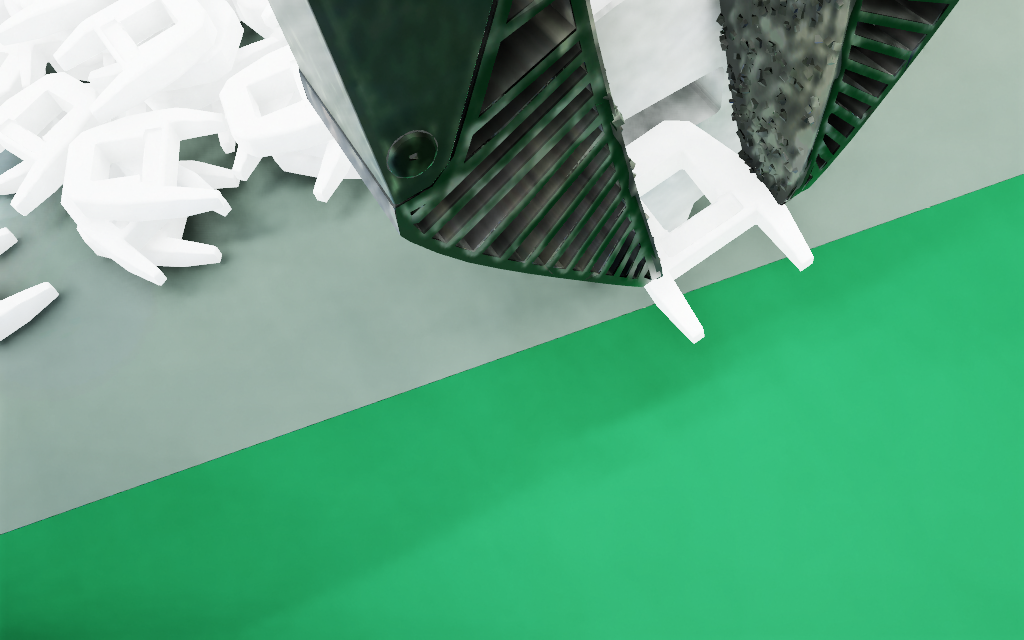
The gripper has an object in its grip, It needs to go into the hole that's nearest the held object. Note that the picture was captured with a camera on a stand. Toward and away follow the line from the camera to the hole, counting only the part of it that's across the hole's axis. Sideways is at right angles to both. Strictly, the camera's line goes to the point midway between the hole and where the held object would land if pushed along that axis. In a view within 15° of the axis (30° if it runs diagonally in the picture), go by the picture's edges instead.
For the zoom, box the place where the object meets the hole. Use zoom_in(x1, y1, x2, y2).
zoom_in(510, 0, 850, 340)
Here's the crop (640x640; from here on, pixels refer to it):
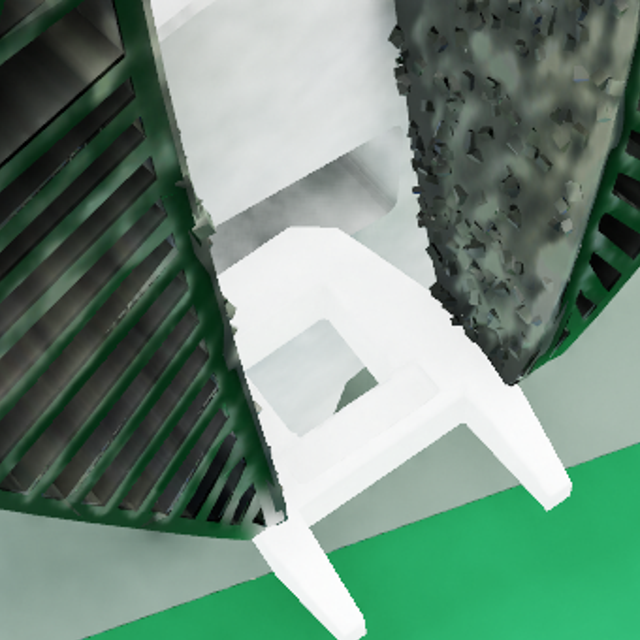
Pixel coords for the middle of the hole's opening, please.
(268, 240)
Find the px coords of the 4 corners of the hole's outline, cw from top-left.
(128, 275), (404, 120), (396, 209), (137, 356)
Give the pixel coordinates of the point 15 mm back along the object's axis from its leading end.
(343, 416)
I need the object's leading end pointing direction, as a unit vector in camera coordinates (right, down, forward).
[-0.52, -0.78, 0.35]
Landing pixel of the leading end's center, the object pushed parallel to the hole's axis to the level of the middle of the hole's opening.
(222, 265)
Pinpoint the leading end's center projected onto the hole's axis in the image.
(282, 255)
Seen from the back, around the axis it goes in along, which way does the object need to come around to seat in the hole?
Clockwise
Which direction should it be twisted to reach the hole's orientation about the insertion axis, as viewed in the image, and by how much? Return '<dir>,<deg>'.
clockwise,10
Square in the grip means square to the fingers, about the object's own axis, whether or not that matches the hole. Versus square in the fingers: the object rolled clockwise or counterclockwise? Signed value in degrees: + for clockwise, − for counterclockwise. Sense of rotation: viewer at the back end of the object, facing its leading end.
-9
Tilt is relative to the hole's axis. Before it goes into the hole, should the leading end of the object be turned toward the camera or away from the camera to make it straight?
away
